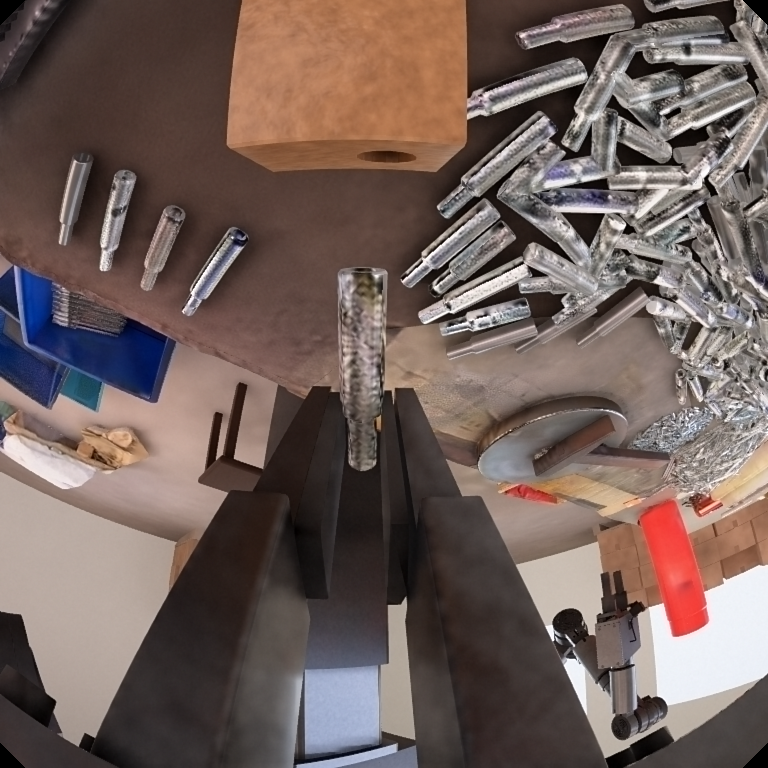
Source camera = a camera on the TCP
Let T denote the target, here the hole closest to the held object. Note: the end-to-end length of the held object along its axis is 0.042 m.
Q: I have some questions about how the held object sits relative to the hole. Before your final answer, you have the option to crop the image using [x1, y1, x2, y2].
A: [160, 50, 590, 480]
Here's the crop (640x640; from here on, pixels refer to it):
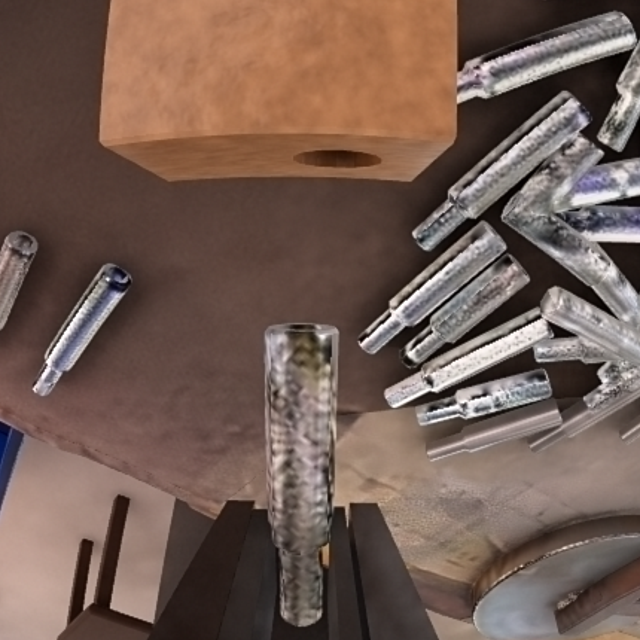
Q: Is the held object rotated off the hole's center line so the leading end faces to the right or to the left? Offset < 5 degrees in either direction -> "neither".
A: neither
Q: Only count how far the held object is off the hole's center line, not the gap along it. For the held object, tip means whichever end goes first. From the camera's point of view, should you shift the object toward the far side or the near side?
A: The near side
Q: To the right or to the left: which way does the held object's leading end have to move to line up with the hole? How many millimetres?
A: 4 mm right
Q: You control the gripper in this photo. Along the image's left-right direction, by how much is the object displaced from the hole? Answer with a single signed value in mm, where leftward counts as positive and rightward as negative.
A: +4 mm
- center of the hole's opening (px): (337, 159)
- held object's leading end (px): (301, 327)
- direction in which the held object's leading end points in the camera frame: [0.02, -0.91, -0.42]
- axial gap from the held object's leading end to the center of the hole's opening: 20 mm
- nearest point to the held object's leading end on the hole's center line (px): (332, 331)
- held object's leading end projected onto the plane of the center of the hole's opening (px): (305, 166)
